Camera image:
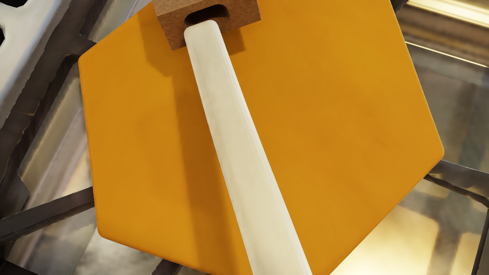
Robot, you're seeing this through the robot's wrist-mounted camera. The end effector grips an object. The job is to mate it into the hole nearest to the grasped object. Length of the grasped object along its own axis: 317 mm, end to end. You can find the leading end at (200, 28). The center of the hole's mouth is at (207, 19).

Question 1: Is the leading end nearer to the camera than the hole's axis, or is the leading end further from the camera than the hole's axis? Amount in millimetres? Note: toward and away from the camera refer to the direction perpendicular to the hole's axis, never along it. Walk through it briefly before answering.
Leading end at (200, 28), hole at (207, 19)
Gap along the axis ≈ 5.5 mm
Pushed straight in, it lands at (197, 19)
Its miss has a component of 3.7 px nearer to the camera
Scale that way ≈ 1.71 px/mm
Offset = 3.7 / 1.71 = 2.2 mm
Answer: Nearer, 2.2 mm
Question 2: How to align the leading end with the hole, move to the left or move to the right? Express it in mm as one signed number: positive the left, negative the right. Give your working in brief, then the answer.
Leading end at (200, 28), hole at (207, 19)
Gap along the axis ≈ 5.5 mm
Pushed straight in, it lands at (197, 19)
Its miss has a component of 9.3 px to the left
Scale that way ≈ 2.31 px/mm
Offset = 9.3 / 2.31 = 4.0 mm
Answer: -4.0
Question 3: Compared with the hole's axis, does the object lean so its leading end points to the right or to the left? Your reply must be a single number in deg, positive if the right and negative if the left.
0
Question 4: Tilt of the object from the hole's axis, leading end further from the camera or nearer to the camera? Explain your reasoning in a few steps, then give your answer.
If it were straight, the object would be seen about 45° from end-on
It's seen about 34° from end-on
Its back end leans 45 - 34 = 11° nearer to the camera, so its leading end points further from the camera
Answer: Further
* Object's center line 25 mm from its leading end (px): (211, 62)
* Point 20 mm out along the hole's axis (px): (218, 52)
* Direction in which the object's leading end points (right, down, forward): [-0.23, -0.68, 0.69]
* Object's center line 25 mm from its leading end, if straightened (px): (214, 70)
